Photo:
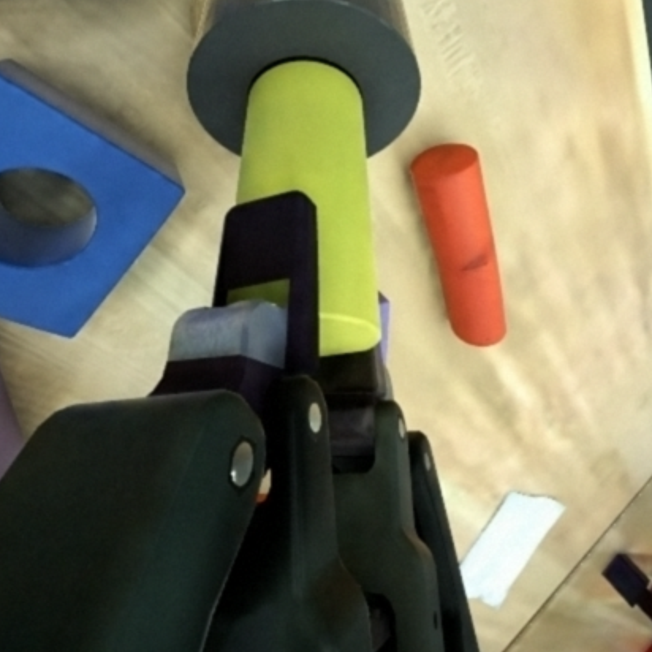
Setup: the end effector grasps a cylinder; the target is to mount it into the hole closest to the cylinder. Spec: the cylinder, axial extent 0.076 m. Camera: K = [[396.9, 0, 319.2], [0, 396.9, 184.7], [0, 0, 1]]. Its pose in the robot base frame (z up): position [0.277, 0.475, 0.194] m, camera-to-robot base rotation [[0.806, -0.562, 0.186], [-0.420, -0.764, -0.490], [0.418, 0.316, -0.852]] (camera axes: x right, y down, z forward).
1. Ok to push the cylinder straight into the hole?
Yes. It's lined up and straight, so guide it straight in.
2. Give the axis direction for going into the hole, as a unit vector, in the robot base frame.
[0.56, 0.36, -0.75]
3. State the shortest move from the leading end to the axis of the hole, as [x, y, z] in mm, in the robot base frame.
[-0.2, 0.1, -0.1]
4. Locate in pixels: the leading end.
(305, 106)
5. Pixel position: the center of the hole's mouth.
(304, 105)
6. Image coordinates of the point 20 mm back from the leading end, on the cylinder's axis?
(305, 153)
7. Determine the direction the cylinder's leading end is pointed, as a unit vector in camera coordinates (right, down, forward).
[-0.01, -0.83, 0.55]
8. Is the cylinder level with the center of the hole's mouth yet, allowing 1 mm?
Yes
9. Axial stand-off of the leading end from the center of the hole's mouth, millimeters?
0 mm
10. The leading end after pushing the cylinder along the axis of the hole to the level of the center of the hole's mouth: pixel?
(305, 105)
